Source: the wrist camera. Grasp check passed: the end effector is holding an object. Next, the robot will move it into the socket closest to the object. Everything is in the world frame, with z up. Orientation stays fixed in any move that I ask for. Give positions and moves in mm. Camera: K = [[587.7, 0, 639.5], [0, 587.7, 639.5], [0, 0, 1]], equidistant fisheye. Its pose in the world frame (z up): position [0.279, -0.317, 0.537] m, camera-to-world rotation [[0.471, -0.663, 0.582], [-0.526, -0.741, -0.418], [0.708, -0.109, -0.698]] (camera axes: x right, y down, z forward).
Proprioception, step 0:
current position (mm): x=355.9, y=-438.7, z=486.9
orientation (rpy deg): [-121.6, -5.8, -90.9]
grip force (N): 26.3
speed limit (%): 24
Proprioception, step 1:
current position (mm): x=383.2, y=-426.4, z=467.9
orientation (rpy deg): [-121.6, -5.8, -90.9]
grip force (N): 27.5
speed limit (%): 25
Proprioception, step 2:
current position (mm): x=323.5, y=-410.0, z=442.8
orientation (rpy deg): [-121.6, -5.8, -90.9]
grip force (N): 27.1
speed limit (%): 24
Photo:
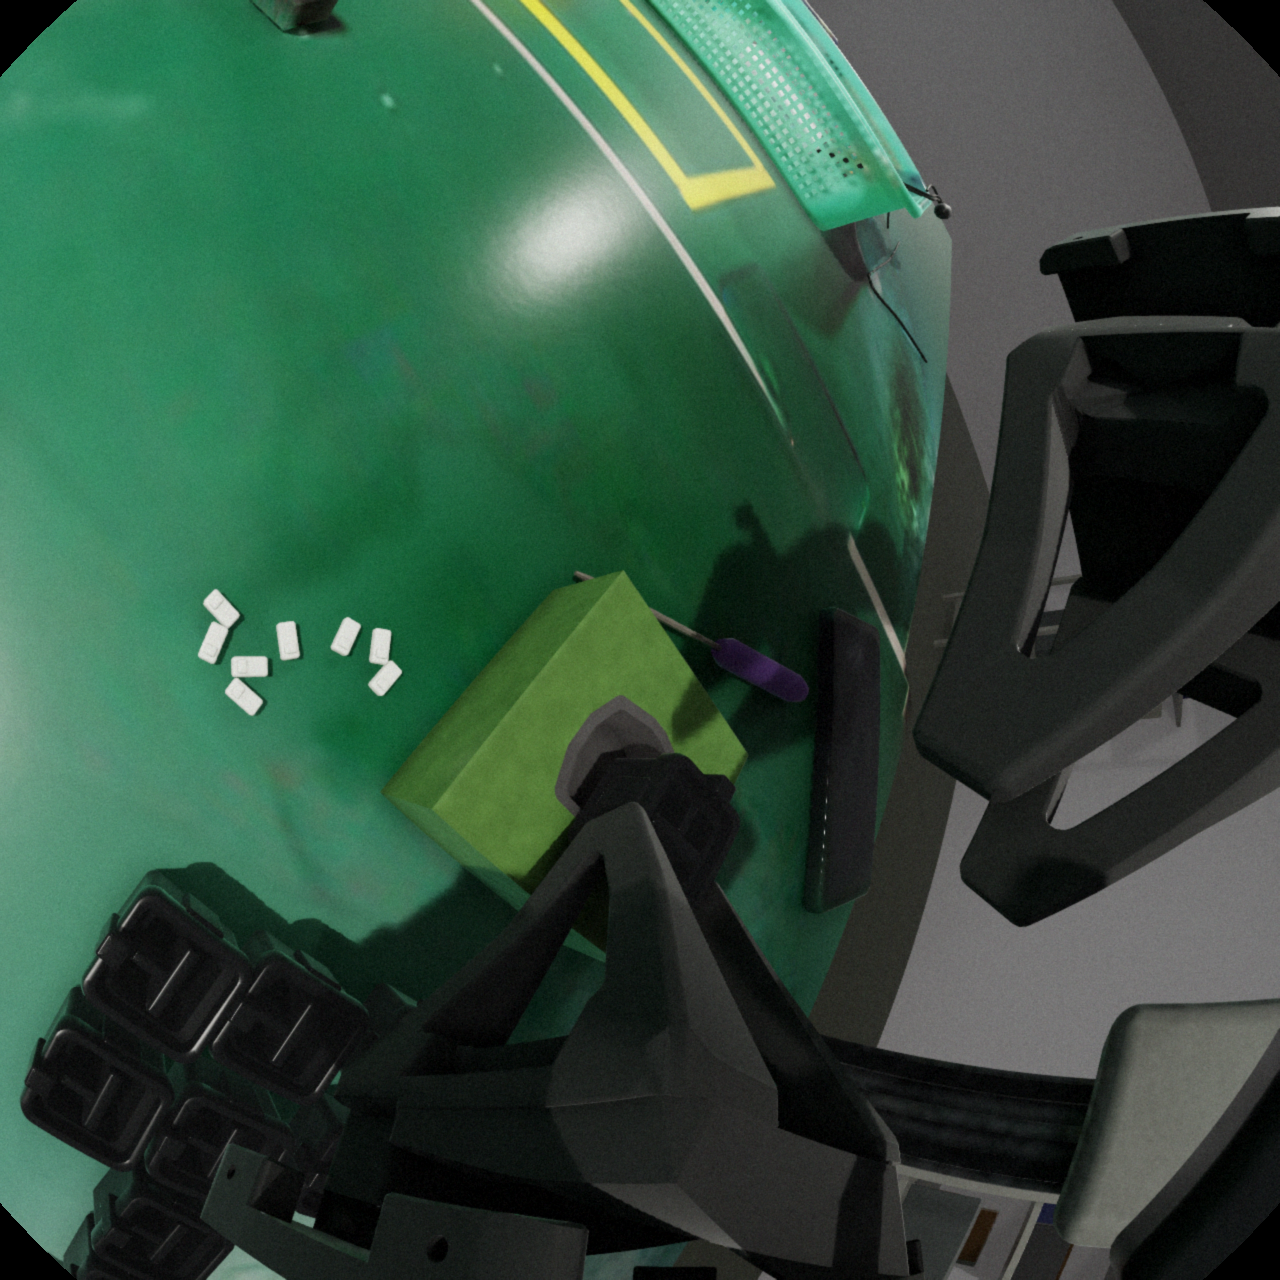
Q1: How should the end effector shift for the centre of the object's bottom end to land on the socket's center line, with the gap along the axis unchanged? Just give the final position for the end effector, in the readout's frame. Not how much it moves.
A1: x=333.4, y=-404.8, z=442.8
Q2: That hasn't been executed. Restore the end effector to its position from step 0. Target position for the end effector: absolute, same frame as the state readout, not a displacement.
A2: x=355.9, y=-438.7, z=486.9
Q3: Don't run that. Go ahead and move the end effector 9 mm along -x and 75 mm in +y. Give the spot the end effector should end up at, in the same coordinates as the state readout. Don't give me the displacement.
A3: x=314.5, y=-335.0, z=442.8
